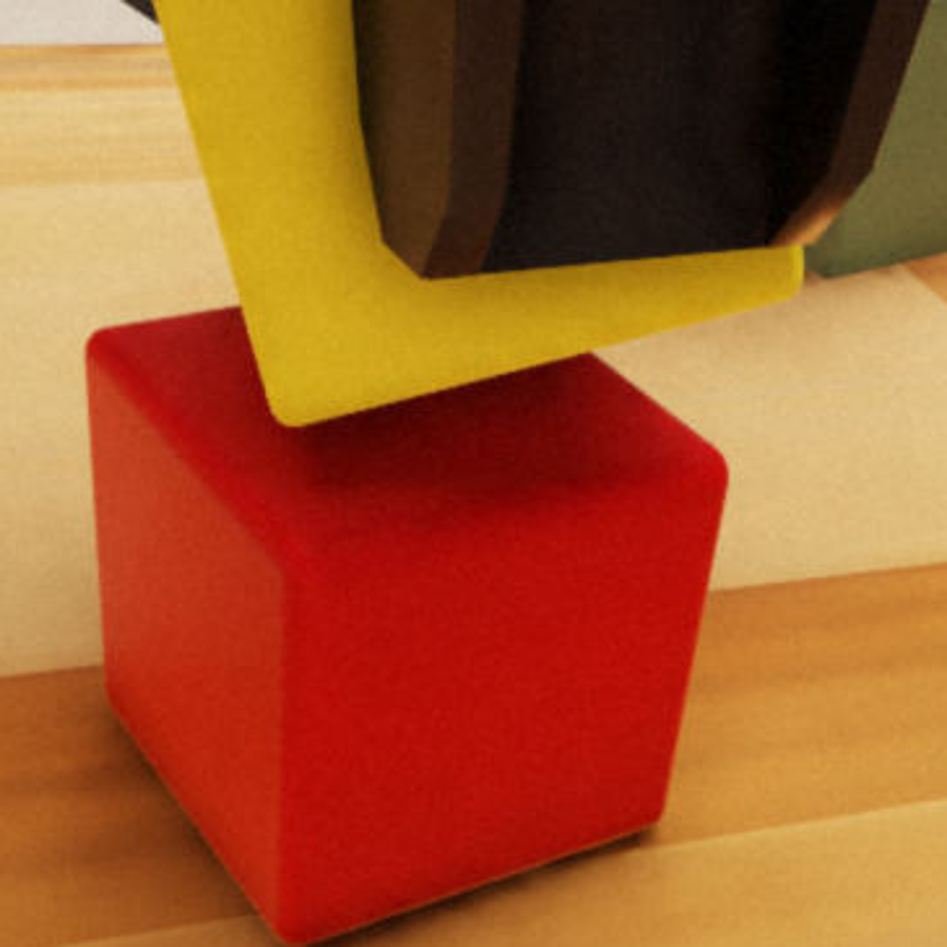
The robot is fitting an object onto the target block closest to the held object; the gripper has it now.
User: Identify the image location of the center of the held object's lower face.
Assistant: [493, 260]
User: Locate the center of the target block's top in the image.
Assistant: [401, 385]
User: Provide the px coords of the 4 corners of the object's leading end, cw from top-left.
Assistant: [232, 223], [665, 113], [811, 306], [280, 443]
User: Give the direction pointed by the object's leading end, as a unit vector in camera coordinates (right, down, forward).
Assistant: [0.17, 0.73, 0.67]
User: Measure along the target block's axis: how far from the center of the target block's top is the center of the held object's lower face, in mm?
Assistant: 6.7 mm
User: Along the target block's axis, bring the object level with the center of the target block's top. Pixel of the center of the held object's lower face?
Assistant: [483, 365]
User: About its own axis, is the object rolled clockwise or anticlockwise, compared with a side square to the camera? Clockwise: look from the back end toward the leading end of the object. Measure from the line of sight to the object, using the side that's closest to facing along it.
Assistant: Anticlockwise
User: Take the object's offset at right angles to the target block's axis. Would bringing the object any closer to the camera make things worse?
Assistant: No
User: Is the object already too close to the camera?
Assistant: No
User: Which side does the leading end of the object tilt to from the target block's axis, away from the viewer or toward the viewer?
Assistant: Away
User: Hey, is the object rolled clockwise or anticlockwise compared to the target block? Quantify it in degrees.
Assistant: 21° clockwise
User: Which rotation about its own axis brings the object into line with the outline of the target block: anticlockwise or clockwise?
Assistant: Anticlockwise
